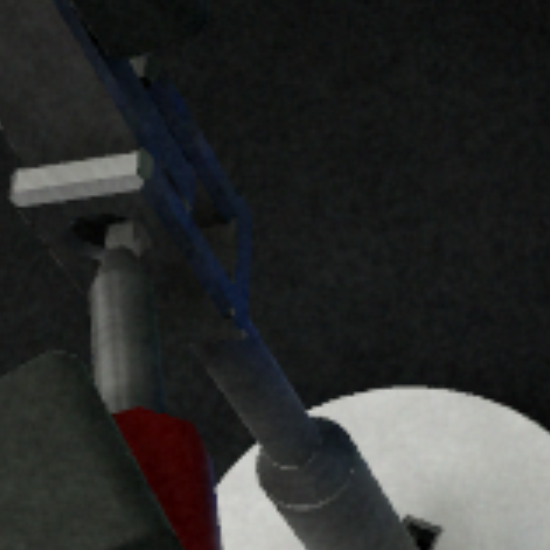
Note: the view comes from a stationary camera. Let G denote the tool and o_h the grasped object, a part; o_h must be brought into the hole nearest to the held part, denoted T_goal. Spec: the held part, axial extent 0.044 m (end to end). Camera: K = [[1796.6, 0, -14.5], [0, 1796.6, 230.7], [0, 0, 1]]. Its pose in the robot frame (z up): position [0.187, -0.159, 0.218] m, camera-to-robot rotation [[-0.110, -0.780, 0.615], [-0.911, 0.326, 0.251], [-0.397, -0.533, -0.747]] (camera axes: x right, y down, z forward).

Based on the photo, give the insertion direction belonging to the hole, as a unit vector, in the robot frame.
[0.97, -0.26, 0.03]

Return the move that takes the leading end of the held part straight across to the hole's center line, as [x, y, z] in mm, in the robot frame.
[0.4, 1.4, -0.5]

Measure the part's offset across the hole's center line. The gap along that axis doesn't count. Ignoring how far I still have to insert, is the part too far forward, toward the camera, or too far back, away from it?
It's too far forward.

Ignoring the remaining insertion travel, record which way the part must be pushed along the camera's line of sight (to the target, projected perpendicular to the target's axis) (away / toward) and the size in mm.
Away, 1.0 mm

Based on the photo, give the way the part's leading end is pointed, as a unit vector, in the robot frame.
[0.97, -0.02, -0.24]

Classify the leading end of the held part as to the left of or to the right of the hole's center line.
right

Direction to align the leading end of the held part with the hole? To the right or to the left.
left

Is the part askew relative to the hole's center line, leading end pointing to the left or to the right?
left

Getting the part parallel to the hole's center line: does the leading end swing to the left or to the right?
right

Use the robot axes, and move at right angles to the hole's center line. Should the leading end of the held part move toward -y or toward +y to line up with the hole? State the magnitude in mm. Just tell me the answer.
1.4 mm +y

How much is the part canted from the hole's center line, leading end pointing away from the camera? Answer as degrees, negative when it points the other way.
19.8

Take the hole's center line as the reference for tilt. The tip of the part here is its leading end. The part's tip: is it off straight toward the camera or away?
Away, by 19.8°.

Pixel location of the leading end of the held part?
(119,257)

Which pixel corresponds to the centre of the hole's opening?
(106,236)

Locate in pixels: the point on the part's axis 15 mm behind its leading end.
(129,390)

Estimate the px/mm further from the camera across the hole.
6.4

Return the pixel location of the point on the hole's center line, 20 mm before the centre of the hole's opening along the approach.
(84,465)

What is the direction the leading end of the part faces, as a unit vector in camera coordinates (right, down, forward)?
[0.01, -0.64, 0.77]

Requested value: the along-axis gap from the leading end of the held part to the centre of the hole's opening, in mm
2.4

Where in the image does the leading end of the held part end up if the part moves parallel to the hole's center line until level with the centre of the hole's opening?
(121,231)
